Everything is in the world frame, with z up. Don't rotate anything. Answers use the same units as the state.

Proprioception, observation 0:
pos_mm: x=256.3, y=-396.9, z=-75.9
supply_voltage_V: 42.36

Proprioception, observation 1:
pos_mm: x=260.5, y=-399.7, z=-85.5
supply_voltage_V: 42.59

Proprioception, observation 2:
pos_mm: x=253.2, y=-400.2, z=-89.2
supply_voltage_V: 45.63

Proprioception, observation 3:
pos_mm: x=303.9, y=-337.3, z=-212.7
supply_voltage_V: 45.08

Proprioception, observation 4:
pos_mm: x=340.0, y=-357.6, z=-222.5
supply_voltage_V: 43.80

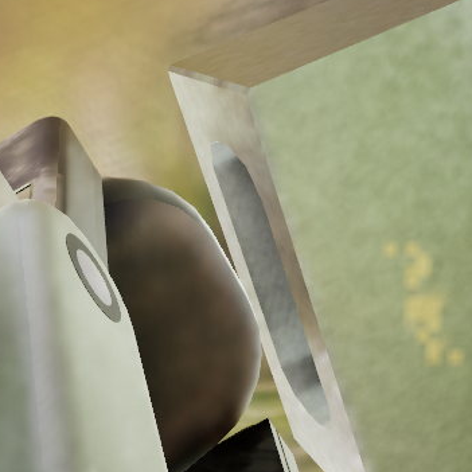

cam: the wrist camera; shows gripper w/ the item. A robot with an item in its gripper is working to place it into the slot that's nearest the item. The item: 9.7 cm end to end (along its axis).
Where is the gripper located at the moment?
x=340.0, y=-357.6, z=-222.5

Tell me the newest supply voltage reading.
43.80 V

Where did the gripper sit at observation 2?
x=253.2, y=-400.2, z=-89.2
